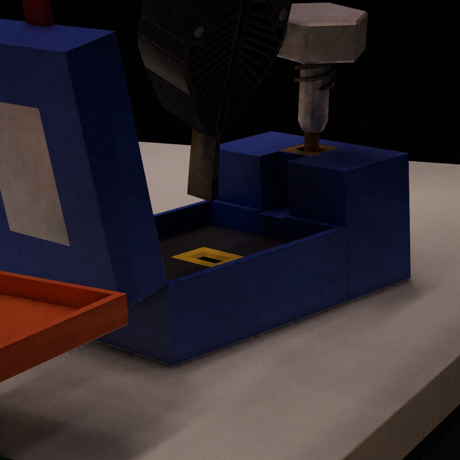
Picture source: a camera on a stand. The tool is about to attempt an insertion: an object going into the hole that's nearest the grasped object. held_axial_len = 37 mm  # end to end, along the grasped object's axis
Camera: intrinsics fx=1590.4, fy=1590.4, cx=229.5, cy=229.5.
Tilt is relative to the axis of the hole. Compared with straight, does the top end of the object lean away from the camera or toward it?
toward
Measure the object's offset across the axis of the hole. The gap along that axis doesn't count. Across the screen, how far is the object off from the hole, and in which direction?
2 mm to the left
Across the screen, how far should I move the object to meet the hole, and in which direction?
2 mm to the right
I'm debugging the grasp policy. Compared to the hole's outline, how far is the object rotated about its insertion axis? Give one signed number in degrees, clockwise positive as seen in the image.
-9°
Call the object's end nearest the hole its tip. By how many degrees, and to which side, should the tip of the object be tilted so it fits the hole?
6° to the right
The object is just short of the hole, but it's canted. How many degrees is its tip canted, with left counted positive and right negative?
+6°
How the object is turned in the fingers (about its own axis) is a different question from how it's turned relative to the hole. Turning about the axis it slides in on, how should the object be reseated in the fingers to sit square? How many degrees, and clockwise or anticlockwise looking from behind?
9 degrees clockwise
